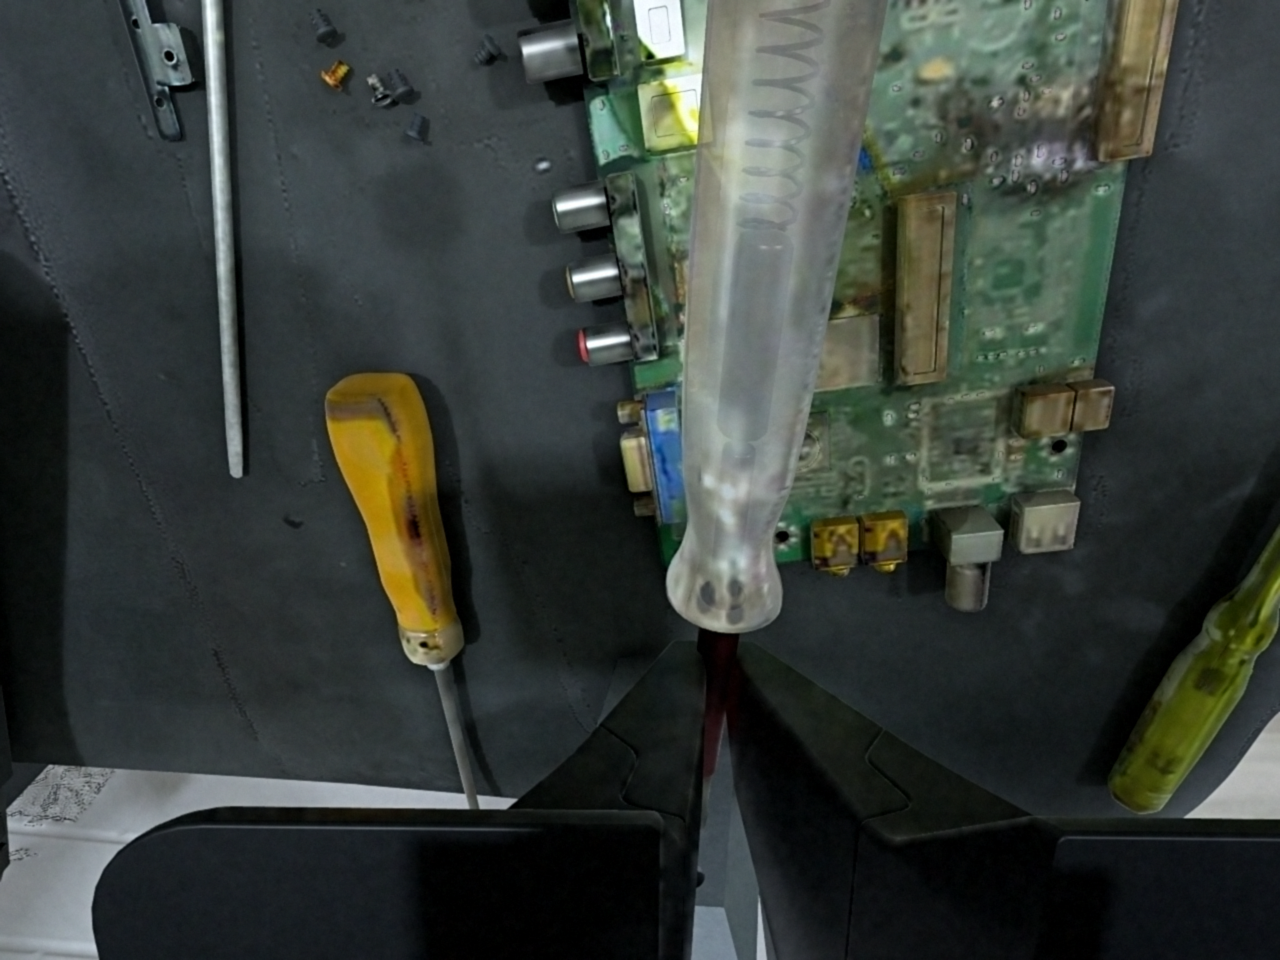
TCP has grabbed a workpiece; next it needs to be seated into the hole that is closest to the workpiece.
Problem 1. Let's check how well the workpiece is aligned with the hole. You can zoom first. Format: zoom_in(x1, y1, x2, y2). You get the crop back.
zoom_in(560, 690, 820, 950)
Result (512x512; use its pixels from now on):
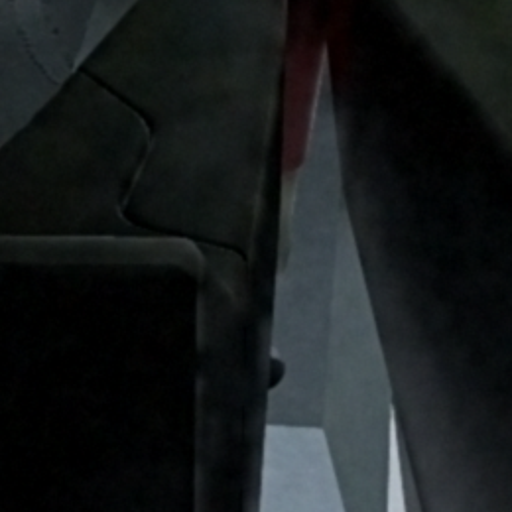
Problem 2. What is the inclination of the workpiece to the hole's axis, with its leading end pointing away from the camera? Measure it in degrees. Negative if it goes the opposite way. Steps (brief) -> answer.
Leading end at (266, 278)
30 mm back along its center line: (287, 112)
If it were straight, that would be at (207, 59)
The difference has a component of 63.6 px closer to the camera
At about 9.04 px/mm, that's 63.6 / 9.04 = 7.0 mm
Its rear end leans asin(7.0 / 30) = 13° that way, so its leading end points farther from the camera
Final answer: 13
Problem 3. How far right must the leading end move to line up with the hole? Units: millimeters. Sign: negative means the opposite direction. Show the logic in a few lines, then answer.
Leading end at (266, 278), hole at (256, 367)
Gap along the axis ≈ 13.6 mm
Pushed straight in, it lands at (289, 363)
Its miss has a component of 32.8 px right
Scale that way ≈ 9.78 px/mm
Offset = 32.8 / 9.78 = 3.4 mm
Final answer: -3.4
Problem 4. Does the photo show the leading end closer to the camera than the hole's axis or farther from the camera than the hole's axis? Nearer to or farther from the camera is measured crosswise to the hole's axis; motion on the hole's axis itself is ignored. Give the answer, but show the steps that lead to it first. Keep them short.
Leading end at (266, 278), hole at (256, 367)
Gap along the axis ≈ 13.6 mm
Pushed straight in, it lands at (289, 363)
Its miss has a component of 6.6 px closer to the camera
Scale that way ≈ 9.36 px/mm
Offset = 6.6 / 9.36 = 0.7 mm
Final answer: closer
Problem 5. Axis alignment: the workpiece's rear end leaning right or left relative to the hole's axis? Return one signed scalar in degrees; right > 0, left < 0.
10
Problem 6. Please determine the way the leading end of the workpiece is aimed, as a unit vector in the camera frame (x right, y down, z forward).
[-0.01, 0.78, 0.62]
